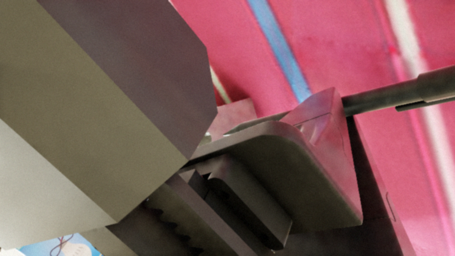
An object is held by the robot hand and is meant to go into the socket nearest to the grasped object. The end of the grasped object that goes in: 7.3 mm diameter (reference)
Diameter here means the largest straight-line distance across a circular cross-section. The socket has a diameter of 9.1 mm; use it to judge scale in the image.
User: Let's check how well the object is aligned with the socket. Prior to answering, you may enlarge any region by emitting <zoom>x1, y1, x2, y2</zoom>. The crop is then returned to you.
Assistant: <zoom>180, 80, 280, 180</zoom>
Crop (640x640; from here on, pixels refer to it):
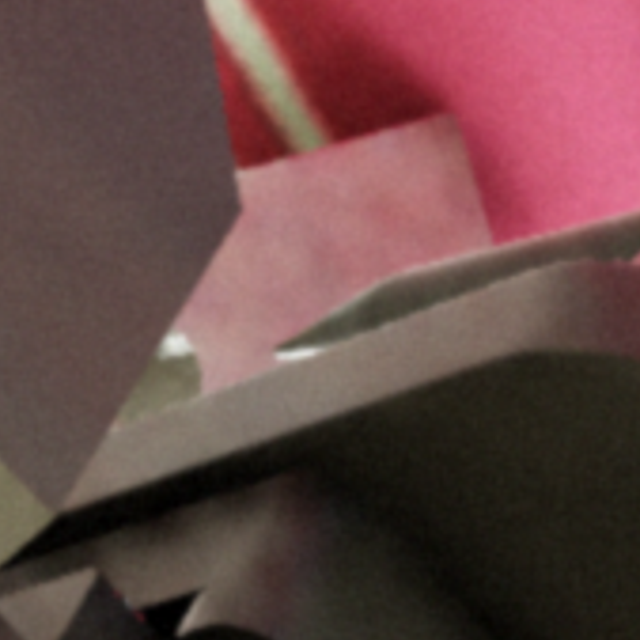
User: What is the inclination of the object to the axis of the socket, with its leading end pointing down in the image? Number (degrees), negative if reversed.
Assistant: 1.0
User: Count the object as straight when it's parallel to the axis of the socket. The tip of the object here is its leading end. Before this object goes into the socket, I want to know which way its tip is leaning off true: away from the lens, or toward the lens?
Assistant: Toward the lens
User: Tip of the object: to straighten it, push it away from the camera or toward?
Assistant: Away
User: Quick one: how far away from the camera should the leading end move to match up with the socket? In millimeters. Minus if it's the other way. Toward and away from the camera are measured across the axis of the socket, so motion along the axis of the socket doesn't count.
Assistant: -3.4
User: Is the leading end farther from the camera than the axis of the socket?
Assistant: Yes
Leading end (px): [277, 352]
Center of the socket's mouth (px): [152, 378]
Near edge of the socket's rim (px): [102, 388]
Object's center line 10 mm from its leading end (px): [360, 333]
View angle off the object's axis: 39.3°
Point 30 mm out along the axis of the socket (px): [361, 334]
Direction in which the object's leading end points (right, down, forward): [-0.62, 0.16, 0.77]
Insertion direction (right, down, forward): [-0.54, 0.12, 0.83]
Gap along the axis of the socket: 13.4 mm
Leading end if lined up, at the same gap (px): [239, 359]
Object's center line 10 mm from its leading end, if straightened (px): [349, 337]
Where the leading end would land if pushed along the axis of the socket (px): [188, 371]
